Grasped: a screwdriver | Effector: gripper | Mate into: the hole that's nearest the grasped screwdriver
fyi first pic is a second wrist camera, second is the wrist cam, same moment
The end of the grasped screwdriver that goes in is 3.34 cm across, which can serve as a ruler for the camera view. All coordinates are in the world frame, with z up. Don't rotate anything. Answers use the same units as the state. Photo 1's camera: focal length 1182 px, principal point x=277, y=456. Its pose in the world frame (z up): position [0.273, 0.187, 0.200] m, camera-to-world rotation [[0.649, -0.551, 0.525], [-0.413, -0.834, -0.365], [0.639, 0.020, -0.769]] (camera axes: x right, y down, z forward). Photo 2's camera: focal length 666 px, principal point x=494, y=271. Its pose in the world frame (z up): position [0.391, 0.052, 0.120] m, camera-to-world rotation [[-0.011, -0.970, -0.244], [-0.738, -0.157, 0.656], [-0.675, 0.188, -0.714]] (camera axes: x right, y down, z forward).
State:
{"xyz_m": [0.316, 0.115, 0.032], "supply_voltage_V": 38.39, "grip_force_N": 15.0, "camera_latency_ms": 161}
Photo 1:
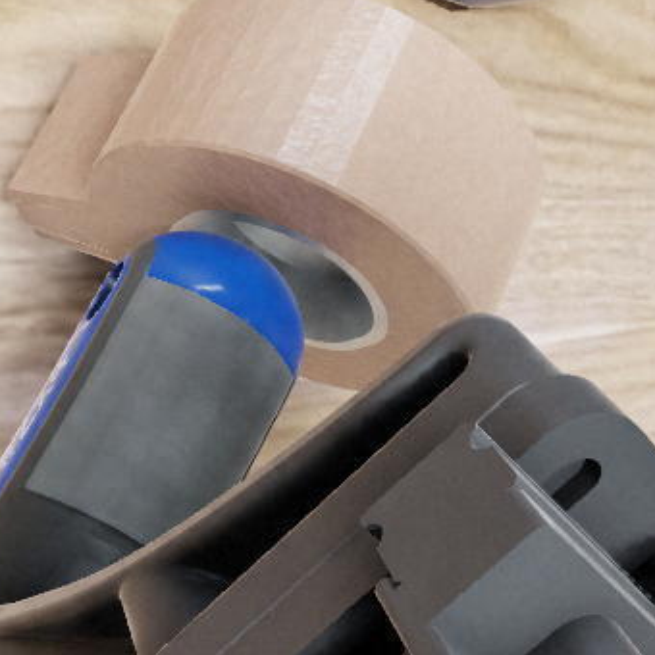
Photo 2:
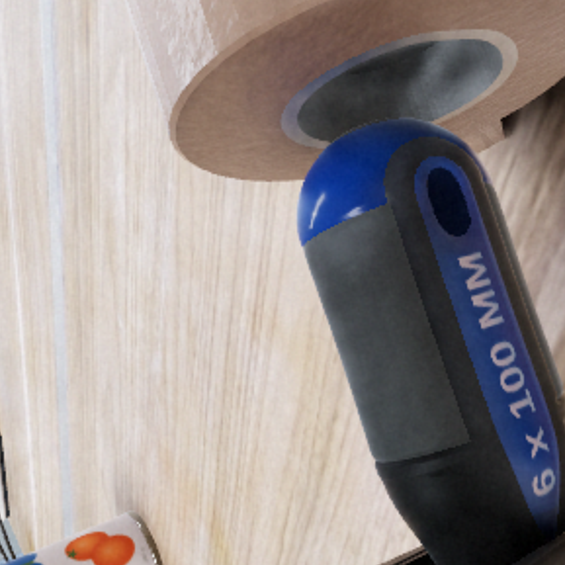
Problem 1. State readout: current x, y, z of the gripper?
[0.316, 0.115, 0.032]
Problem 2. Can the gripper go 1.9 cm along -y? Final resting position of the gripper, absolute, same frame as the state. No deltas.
[0.316, 0.096, 0.032]
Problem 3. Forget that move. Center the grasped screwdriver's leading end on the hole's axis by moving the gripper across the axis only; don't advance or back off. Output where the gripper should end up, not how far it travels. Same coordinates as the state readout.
[0.320, 0.107, 0.031]
